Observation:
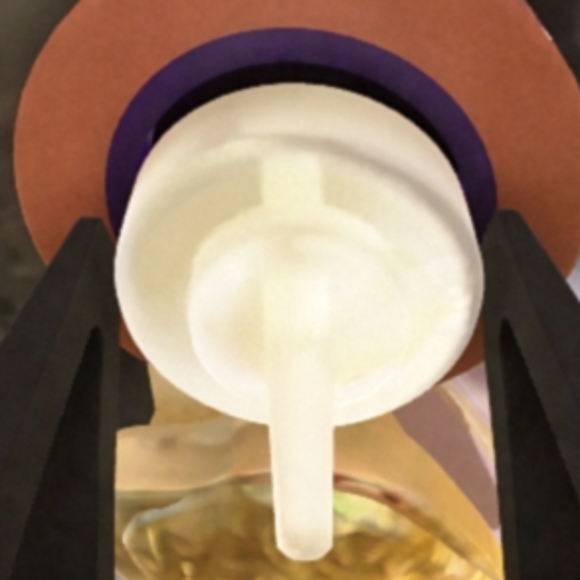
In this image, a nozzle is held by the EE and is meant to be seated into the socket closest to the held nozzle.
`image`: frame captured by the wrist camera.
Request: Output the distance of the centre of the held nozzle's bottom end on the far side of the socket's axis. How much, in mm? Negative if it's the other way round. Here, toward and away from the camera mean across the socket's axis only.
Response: 0
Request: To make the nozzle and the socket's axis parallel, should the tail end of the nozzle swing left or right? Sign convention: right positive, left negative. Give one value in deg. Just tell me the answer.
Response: -4
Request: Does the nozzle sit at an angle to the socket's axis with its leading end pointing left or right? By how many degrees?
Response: left, 4°
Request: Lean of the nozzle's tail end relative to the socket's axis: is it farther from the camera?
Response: no
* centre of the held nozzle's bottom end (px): (298, 241)
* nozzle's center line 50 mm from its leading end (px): (302, 519)
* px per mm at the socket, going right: 6.1
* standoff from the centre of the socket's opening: 4 mm
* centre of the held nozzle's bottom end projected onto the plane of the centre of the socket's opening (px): (300, 225)
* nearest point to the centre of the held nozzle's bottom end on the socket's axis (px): (297, 241)
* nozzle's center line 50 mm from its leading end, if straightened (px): (269, 523)
